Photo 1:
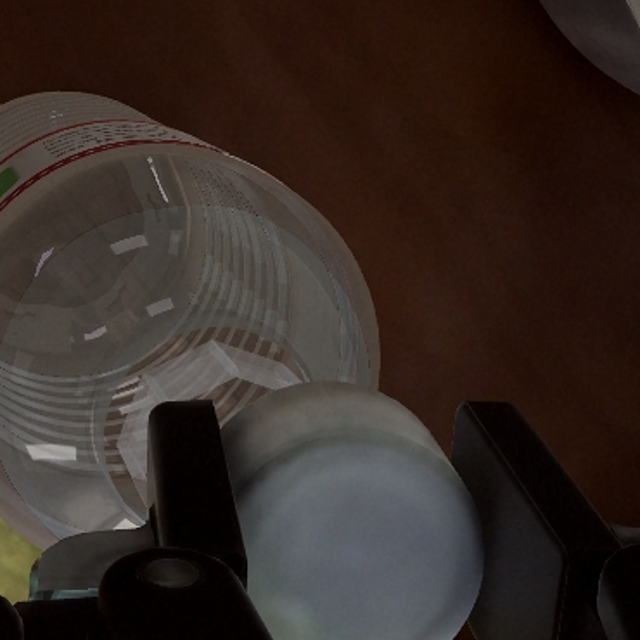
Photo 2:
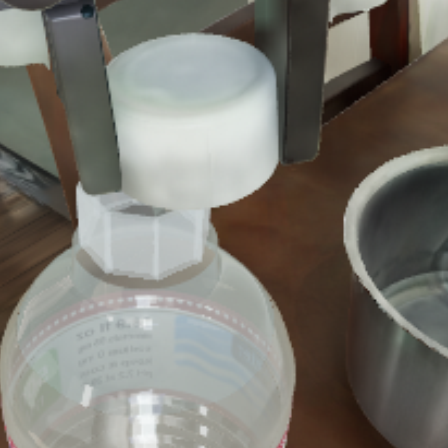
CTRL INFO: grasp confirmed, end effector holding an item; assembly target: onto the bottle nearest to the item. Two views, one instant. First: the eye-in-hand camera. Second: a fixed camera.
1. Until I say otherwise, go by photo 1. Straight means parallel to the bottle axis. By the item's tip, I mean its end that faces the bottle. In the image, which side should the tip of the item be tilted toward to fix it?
Left
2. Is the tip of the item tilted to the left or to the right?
The tip is tilted to the right.
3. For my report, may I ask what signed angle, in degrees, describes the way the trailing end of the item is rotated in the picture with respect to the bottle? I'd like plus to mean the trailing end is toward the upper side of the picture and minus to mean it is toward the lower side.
-2°
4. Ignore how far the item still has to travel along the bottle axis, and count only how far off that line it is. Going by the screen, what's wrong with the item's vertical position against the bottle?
It's low
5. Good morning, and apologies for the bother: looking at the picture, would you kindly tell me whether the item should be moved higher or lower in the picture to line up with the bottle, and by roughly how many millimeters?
Higher, by 2.9 mm
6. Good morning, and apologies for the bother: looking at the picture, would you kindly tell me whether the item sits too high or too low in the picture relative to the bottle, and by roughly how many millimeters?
Too low, by 2.9 mm
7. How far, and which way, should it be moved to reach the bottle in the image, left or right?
7.9 mm left
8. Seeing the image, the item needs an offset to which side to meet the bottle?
The left
